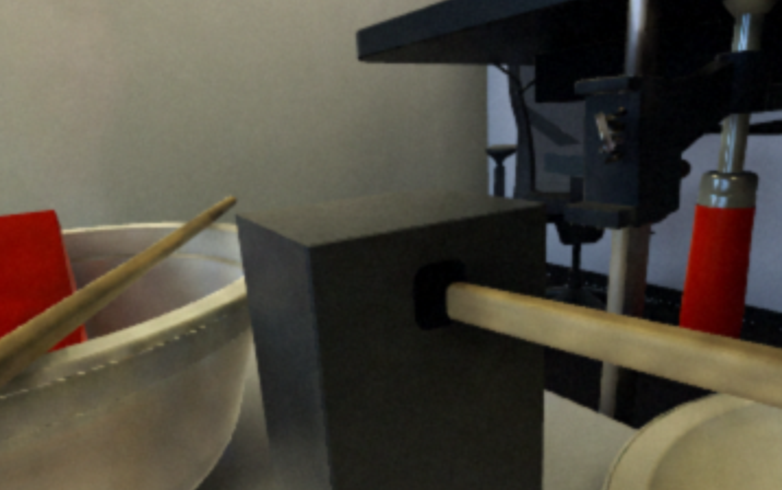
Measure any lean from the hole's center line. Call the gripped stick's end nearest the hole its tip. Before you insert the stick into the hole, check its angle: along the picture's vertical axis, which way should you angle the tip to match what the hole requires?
Up

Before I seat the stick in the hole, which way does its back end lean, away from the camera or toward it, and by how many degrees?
Away from the camera, by 12 degrees.

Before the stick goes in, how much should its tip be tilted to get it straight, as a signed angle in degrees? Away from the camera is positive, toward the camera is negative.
+12°
